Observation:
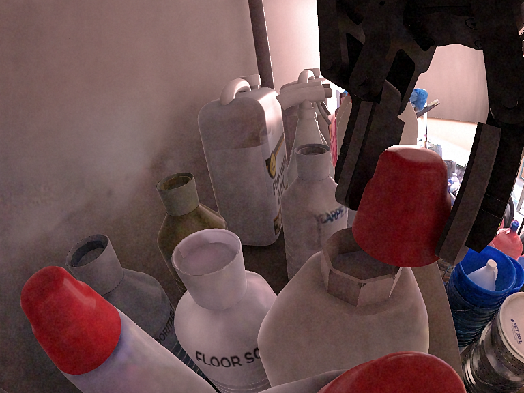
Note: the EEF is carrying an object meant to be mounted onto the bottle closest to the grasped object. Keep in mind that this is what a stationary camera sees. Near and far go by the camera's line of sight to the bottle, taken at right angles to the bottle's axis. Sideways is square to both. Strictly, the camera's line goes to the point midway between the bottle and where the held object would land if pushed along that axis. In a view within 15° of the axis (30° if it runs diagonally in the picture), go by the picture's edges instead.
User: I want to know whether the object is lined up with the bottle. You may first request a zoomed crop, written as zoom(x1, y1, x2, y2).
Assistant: zoom(280, 100, 510, 330)
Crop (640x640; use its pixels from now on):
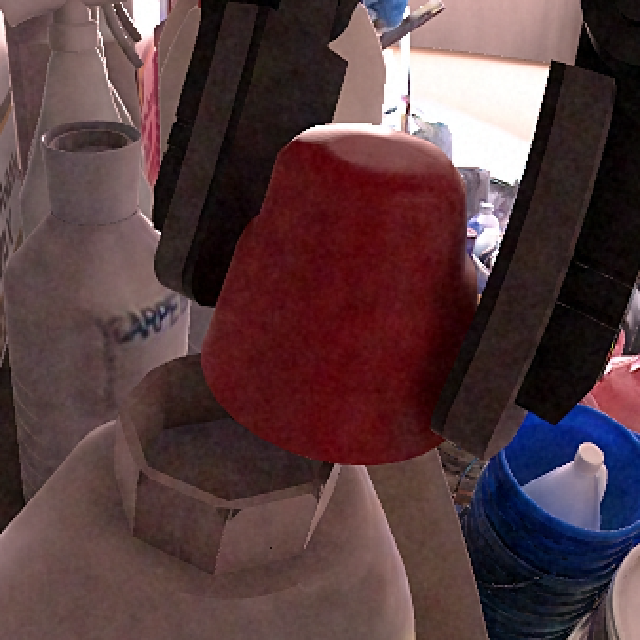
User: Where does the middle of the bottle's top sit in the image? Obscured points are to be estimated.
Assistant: [235, 419]
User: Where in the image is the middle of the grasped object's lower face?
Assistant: [337, 367]
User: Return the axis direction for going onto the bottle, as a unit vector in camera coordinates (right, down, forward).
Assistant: [0.13, 0.87, 0.48]
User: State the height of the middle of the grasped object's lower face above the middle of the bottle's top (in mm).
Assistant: 2.9 mm
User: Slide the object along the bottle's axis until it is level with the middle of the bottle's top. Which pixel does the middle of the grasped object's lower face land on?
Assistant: [333, 386]
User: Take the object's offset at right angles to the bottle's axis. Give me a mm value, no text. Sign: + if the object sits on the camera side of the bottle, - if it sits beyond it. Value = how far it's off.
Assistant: -9.4
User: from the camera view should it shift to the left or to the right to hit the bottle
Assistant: to the left
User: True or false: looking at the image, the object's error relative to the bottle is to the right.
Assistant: True
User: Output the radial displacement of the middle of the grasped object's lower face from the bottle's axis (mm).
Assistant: 14.7 mm
